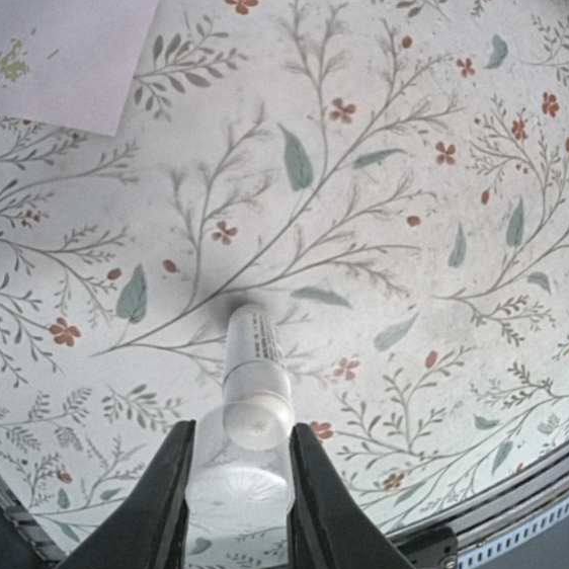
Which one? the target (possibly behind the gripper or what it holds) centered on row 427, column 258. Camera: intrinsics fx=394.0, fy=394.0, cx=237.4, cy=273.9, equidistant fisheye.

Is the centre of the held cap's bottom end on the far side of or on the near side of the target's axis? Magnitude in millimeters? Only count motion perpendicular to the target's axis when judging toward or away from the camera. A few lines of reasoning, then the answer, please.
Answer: Leading end at (240, 439), target at (258, 427)
Gap along the axis ≈ 12.6 mm
Pushed straight on, it lands at (240, 415)
Its miss has a component of 12.9 px to the near side
Scale that way ≈ 2.58 px/mm
Offset = 12.9 / 2.58 = 5.0 mm
Answer: Near side, 5.0 mm
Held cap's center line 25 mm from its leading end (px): (239, 500)
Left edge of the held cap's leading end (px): (194, 439)
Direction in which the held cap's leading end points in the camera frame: [0.01, -0.21, 0.98]
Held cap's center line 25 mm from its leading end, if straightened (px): (240, 502)
